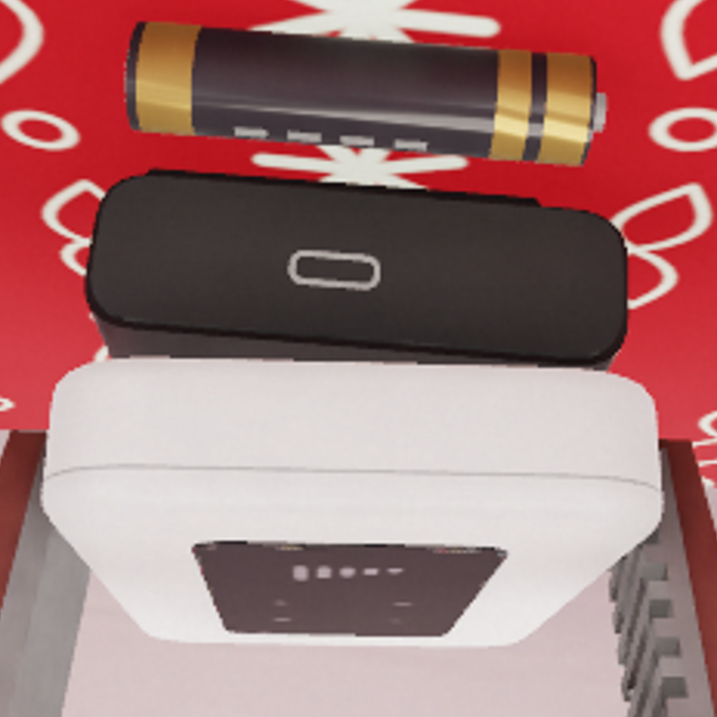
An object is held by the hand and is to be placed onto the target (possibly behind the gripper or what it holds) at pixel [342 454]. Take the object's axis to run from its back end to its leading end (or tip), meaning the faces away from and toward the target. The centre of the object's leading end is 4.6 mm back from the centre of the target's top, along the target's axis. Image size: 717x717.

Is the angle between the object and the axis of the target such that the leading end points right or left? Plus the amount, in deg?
left, 4°
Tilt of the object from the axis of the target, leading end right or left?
left
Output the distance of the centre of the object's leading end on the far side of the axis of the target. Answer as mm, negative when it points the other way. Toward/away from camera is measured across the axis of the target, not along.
-3.5
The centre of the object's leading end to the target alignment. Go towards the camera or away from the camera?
away
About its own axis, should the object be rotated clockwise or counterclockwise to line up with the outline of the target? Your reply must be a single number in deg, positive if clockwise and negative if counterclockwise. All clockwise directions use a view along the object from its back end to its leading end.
-1
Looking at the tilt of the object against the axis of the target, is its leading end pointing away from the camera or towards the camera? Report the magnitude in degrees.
towards, 1°
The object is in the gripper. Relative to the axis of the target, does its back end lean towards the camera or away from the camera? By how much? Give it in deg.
away, 1°
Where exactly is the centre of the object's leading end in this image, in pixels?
[344, 482]
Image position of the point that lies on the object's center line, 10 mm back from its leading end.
[343, 563]
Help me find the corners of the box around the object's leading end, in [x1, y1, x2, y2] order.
[39, 347, 674, 558]
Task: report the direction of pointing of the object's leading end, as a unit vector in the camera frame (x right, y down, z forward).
[0.01, -0.92, 0.39]
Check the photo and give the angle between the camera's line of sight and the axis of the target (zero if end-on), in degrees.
74°
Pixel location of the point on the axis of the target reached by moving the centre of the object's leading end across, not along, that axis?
[339, 489]
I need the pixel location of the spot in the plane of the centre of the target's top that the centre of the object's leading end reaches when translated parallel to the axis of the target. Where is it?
[348, 447]
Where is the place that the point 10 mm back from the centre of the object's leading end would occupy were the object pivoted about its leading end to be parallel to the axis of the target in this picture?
[337, 563]
